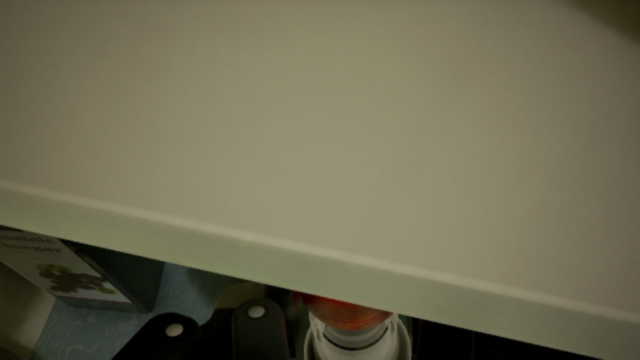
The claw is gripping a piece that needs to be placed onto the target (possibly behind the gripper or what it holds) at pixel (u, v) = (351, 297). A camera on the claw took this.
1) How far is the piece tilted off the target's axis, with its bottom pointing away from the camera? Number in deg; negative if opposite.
-1
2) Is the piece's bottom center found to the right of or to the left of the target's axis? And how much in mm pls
right, 0.8 mm
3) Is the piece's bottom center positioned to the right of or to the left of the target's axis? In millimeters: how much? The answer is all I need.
right, 0.8 mm
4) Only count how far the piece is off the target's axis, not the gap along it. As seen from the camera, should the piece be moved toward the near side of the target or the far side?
far
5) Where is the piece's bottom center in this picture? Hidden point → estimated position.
[352, 276]
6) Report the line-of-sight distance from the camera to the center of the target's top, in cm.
22.7 cm
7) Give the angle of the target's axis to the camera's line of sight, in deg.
17°
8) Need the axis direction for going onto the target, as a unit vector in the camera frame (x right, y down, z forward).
[0.07, 0.46, 0.89]
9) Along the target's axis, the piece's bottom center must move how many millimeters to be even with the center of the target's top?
32.7 mm
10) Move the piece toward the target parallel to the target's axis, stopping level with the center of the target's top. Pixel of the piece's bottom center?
[355, 309]
